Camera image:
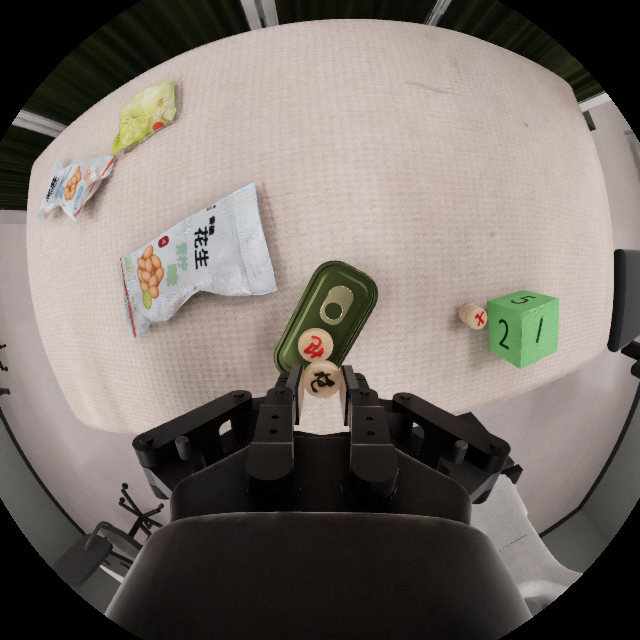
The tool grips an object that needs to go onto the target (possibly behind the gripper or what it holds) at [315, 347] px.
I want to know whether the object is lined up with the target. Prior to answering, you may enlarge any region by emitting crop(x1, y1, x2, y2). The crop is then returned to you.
crop(280, 300, 390, 410)
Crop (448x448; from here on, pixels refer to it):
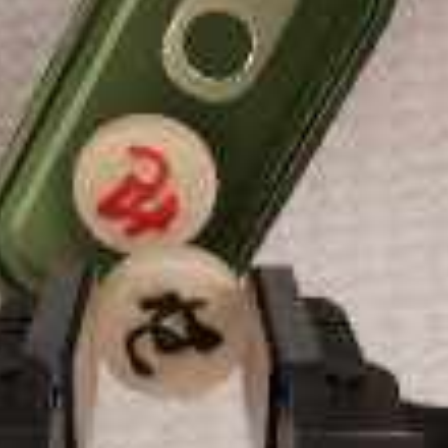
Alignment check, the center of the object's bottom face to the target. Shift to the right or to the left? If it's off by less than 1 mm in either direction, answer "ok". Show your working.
Leading end at [171, 309], target at [144, 194]
Gap along the axis ≈ 14.6 mm
Pushed straight on, it lands at [171, 273]
Its miss has a component of 31.0 px to the right
Scale that way ≈ 5.86 px/mm
Offset = 31.0 / 5.86 = 5.3 mm
Final answer: left
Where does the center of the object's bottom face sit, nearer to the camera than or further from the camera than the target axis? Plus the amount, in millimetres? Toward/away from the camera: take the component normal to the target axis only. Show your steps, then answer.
Leading end at [171, 309], target at [144, 194]
Gap along the axis ≈ 14.6 mm
Pushed straight on, it lands at [171, 273]
Its miss has a component of 77.6 px further from the camera
Scale that way ≈ 5.42 px/mm
Offset = 77.6 / 5.42 = 14.3 mm
Final answer: further, 14.3 mm
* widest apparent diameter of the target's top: 139 px
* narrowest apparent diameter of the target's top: 129 px
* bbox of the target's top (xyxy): [75, 127, 213, 257]
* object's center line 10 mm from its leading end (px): [171, 336]
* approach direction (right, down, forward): [0.01, -0.23, 0.97]
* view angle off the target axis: 19°
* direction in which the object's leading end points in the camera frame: [0.01, -0.19, 0.98]
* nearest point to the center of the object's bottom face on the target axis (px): [141, 225]
